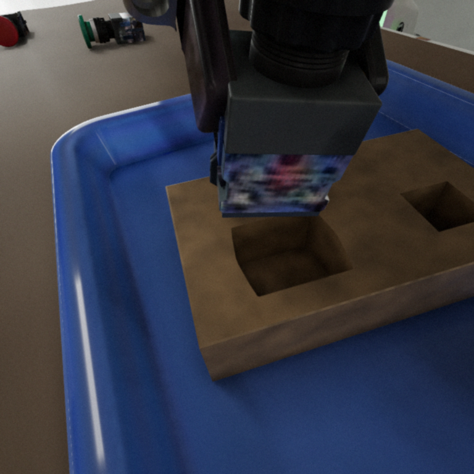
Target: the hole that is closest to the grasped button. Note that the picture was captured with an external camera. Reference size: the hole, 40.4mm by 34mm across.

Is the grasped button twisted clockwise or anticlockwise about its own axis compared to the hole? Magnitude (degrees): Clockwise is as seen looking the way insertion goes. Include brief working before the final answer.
Across its bottom, its midline runs from (211, 183) to (314, 183)
Matched to the hole, that would run from (212, 190) to (311, 177)
So it's rolled about 10° clockwise
So: Clockwise, 10°
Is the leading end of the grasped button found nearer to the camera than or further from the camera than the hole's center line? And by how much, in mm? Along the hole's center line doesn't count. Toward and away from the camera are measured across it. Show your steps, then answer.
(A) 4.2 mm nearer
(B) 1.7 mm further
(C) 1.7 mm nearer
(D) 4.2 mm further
Bottom at (264, 183), hole at (287, 247)
Gap along the axis ≈ 26.7 mm
Pushed straight in, it lands at (264, 237)
Its miss has a component of 8.2 px further from the camera
Scale that way ≈ 1.95 px/mm
Offset = 8.2 / 1.95 = 4.2 mm
So: D
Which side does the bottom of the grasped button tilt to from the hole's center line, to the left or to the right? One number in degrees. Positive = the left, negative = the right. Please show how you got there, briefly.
Bottom at (264, 183)
30 mm back along its center line: (285, 98)
If it were straight, that would be at (264, 90)
The difference has a component of 21.9 px to the right
At about 4.0 px/mm, that's 21.9 / 4.0 = 5.5 mm
Its rear end leans asin(5.5 / 30) = 11° that way, so its bottom points to the left
So: 11
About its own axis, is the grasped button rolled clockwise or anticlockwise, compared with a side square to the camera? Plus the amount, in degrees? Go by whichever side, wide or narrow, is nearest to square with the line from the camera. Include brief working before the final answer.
Across its bottom, its midline runs from (211, 183) to (314, 183)
Square to the camera, that would run from (213, 171) to (316, 196)
So it's rolled about 19° anticlockwise
So: Anticlockwise, 19°
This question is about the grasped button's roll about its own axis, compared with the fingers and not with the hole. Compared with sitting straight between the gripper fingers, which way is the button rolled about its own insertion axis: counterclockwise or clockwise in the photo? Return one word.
clockwise
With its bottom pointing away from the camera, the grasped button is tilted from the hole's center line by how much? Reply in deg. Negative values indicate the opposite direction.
6
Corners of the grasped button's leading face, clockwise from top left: (209, 154), (305, 155), (325, 216), (214, 218)
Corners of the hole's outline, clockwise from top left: (225, 229), (316, 206), (359, 267), (251, 299)
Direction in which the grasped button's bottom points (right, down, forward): [-0.10, 0.56, 0.82]
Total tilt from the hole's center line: 12°
